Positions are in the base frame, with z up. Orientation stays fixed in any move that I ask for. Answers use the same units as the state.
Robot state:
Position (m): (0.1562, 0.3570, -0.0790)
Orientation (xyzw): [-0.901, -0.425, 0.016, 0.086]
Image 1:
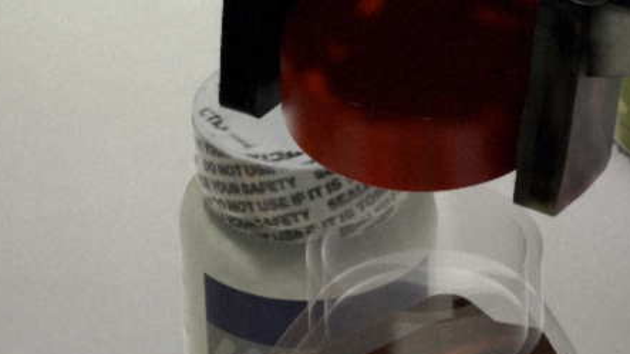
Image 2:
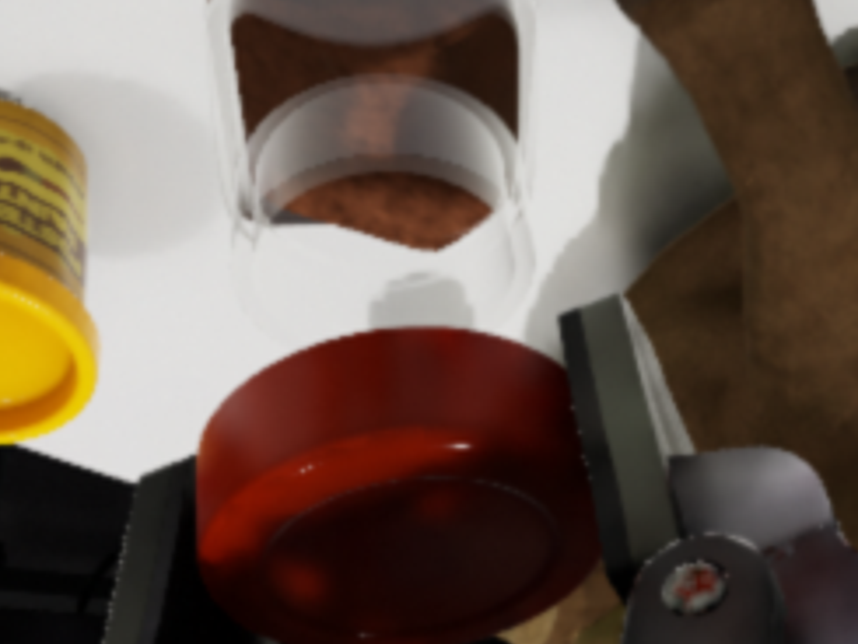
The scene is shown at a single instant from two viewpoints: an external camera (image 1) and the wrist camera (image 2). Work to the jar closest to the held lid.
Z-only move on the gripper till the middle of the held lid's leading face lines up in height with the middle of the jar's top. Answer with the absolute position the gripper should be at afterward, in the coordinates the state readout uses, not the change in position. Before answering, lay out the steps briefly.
Now at (0.1562, 0.3570, -0.0790)
Move by (0.0000, 0.0000, -0.0286)
x: 0.1562 + 0.0000 = 0.1562
y: 0.3570 + 0.0000 = 0.3570
z: -0.0790 - 0.0286 = -0.1076
Answer: (0.1562, 0.3570, -0.1076)
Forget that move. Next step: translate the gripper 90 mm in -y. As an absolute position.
(0.1562, 0.2670, -0.0790)
